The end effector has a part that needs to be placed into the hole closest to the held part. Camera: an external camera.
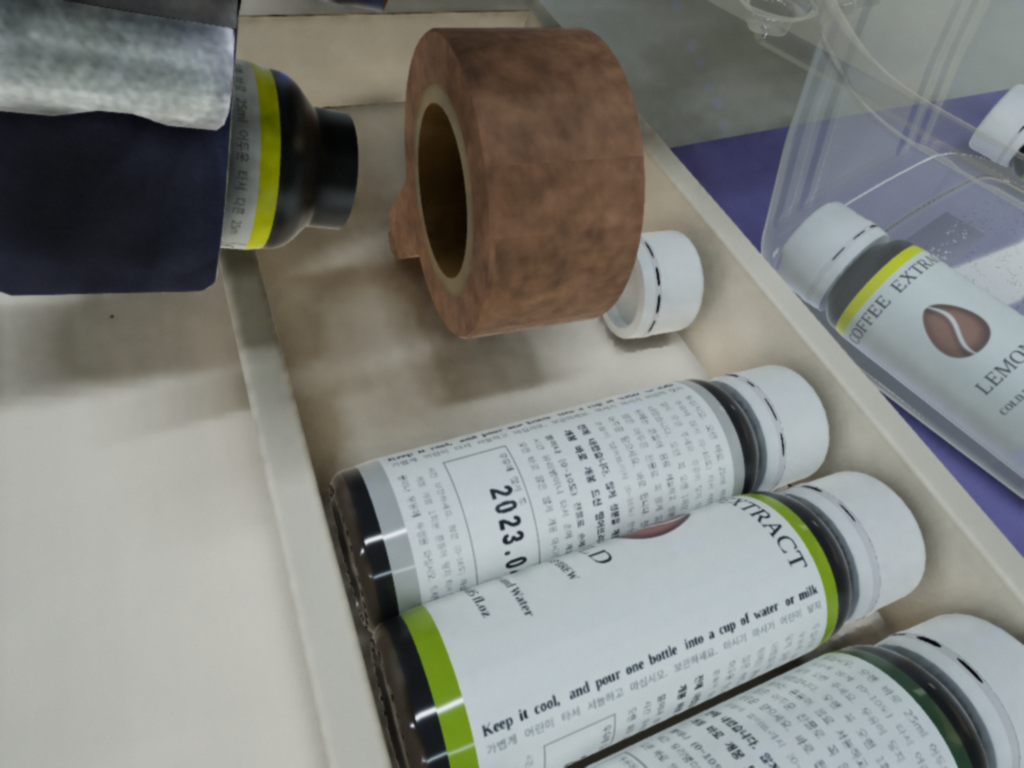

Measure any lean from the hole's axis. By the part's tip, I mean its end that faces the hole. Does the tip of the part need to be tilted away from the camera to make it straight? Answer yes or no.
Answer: no
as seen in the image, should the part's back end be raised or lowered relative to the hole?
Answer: it should be lowered.
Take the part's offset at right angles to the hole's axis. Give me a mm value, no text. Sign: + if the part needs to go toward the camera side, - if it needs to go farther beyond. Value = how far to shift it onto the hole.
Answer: -3.2
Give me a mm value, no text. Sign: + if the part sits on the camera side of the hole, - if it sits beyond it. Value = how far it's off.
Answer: 3.2
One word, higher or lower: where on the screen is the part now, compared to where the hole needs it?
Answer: higher
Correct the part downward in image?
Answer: Yes
